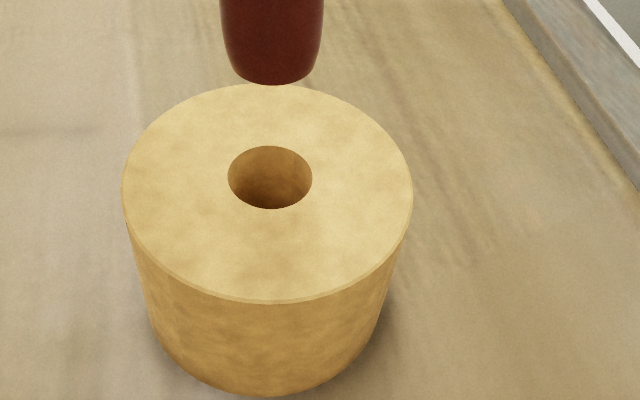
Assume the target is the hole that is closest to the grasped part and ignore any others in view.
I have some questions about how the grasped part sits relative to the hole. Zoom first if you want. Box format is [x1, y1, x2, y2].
[70, 0, 410, 340]
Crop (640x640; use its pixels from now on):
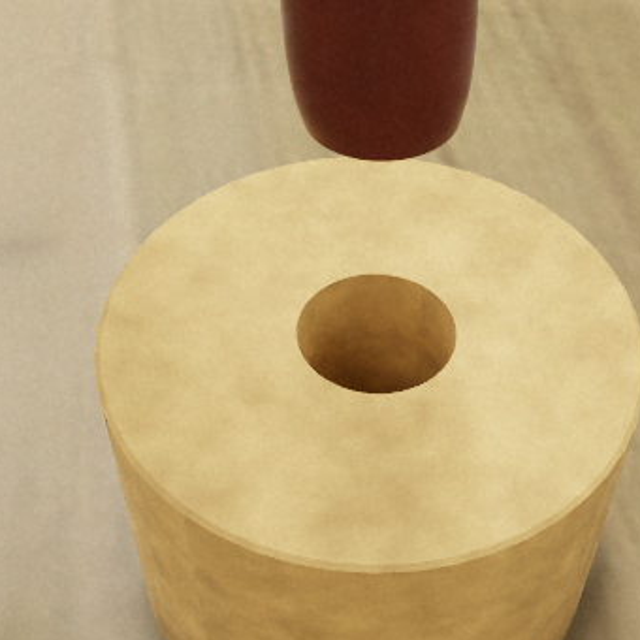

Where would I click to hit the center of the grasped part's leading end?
(381, 118)

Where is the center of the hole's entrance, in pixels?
(377, 331)

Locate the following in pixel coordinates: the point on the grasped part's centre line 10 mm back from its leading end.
(380, 30)

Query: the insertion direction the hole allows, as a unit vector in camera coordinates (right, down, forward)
[-0.09, 0.64, 0.77]

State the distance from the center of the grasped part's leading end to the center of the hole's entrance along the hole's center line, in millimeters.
35.0 mm

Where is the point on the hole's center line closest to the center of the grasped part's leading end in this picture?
(386, 108)

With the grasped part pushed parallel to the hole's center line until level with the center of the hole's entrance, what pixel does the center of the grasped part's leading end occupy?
(373, 341)

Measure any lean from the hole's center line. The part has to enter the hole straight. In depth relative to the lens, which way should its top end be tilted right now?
Toward the lens

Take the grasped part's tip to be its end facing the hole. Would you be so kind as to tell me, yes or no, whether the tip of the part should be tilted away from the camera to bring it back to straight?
Yes

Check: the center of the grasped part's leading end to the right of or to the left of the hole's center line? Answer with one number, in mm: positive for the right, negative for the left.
-0.4

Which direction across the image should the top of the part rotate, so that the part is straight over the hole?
Right

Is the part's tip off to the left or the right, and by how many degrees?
The right, 3°
